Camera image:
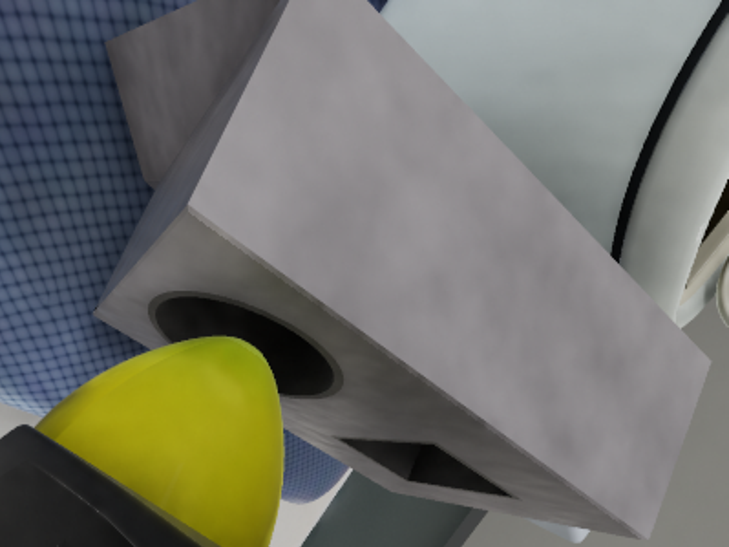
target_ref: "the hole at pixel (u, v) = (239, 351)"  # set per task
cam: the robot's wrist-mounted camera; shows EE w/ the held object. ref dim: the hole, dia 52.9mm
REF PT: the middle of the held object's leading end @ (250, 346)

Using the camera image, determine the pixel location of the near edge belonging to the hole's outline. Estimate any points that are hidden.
(256, 312)

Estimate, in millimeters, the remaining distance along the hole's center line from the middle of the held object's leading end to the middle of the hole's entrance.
10 mm

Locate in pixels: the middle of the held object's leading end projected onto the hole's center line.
(224, 384)

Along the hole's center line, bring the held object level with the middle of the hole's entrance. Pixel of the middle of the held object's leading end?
(270, 303)

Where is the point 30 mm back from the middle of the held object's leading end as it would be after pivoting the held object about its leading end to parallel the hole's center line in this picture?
(189, 477)

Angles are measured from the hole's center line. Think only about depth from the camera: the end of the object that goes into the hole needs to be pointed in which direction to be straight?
Away from the camera

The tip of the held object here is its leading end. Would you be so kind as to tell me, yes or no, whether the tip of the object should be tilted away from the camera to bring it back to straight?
Yes

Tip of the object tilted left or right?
Right

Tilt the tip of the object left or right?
Left

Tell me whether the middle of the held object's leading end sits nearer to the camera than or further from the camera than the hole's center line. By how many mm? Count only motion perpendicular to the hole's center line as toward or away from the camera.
nearer, 33 mm

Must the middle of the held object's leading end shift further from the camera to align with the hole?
yes
